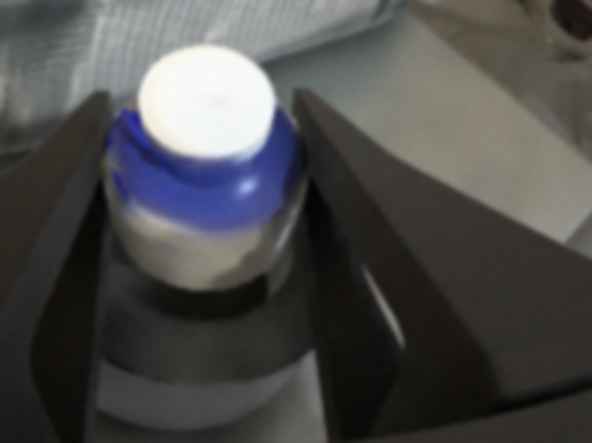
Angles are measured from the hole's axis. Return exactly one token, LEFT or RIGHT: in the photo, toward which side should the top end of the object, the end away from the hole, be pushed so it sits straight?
RIGHT
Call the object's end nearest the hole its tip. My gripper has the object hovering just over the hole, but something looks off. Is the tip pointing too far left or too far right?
Too far right.
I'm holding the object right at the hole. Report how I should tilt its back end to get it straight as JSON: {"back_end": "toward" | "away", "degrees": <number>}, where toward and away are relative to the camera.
{"back_end": "away", "degrees": 9}
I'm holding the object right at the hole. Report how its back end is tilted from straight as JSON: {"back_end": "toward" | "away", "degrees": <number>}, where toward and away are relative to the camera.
{"back_end": "toward", "degrees": 9}
